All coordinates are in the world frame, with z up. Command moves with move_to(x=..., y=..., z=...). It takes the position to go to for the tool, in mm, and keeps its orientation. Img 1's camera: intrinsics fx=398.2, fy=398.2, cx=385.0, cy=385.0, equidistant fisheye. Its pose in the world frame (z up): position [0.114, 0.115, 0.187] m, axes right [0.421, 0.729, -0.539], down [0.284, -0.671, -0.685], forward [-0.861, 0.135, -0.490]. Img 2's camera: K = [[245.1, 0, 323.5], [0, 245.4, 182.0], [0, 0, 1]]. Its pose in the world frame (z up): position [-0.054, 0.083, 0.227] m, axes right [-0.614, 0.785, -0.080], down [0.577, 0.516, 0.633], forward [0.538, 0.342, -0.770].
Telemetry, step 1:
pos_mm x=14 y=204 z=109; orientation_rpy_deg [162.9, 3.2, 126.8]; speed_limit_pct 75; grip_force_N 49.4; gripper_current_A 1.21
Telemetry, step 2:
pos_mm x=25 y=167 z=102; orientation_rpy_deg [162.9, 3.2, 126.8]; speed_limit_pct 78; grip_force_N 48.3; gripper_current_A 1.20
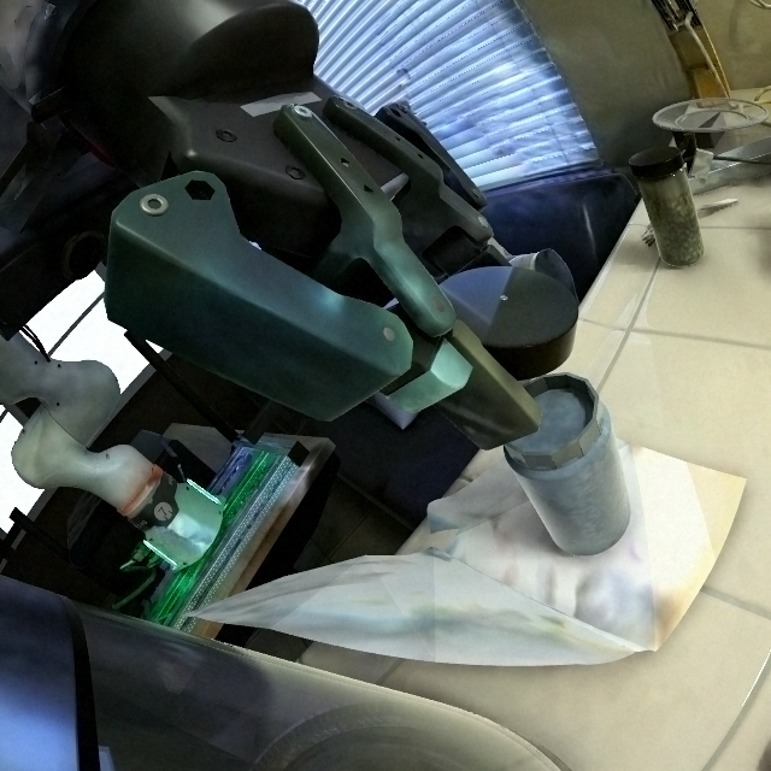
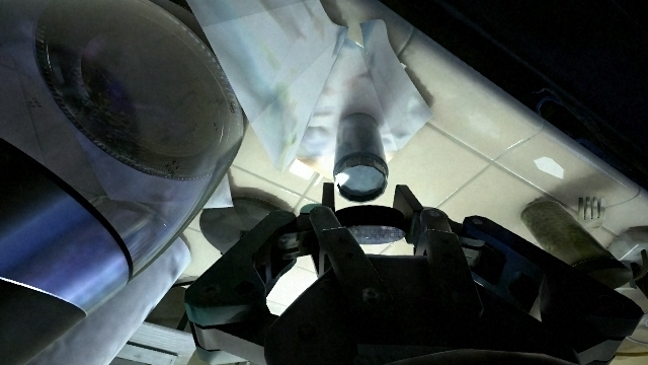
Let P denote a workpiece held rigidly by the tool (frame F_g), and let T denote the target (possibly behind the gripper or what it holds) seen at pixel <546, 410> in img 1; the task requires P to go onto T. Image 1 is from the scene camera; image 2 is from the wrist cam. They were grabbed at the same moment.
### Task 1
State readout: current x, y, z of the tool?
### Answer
x=25 y=167 z=102
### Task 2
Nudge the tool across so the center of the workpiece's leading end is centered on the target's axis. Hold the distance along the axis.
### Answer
move_to(x=28, y=167, z=102)
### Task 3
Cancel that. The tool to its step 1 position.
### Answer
move_to(x=14, y=204, z=109)
